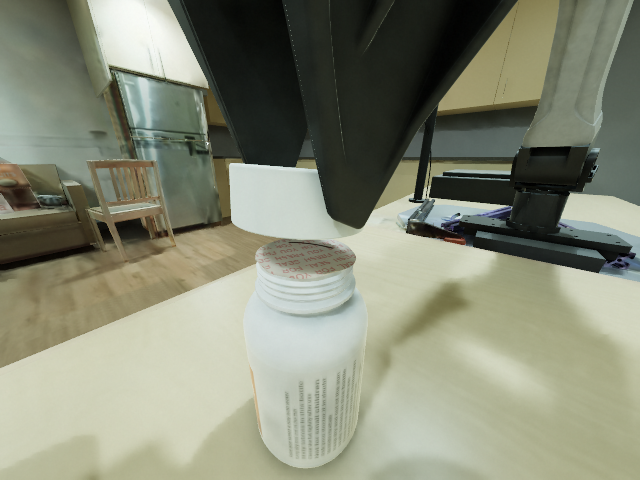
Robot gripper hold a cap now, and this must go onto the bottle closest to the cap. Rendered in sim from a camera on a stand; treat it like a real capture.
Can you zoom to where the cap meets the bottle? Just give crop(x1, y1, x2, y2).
crop(190, 120, 430, 360)
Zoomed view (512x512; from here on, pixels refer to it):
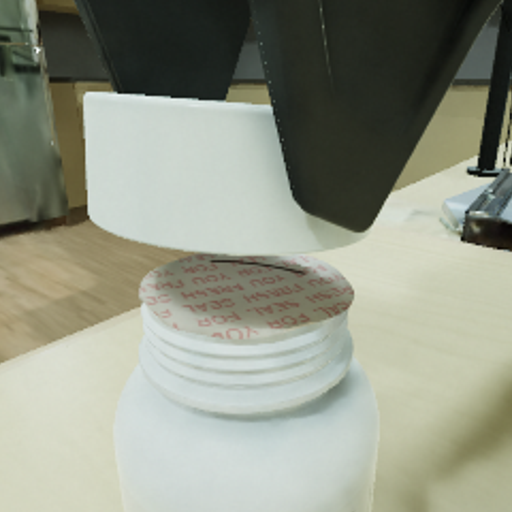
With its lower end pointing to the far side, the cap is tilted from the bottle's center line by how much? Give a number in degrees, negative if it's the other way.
-2
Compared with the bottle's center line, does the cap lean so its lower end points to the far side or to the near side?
Near side
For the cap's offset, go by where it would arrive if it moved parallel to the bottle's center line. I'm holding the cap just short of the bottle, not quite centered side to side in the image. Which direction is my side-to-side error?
Leftward.
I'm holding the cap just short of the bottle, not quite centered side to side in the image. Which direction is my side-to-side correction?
Rightward.
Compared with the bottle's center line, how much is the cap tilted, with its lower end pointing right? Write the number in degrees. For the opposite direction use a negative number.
-4
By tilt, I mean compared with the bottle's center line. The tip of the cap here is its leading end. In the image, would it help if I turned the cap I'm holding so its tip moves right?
Yes
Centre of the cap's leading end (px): (235, 213)
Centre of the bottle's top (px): (245, 283)
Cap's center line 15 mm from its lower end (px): (239, 117)
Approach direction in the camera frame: [-0.01, 0.94, 0.35]
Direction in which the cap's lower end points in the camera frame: [-0.08, 0.95, 0.31]
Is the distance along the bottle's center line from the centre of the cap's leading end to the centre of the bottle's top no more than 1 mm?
No
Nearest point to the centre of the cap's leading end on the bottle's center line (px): (243, 211)
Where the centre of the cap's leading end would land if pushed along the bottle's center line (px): (237, 285)
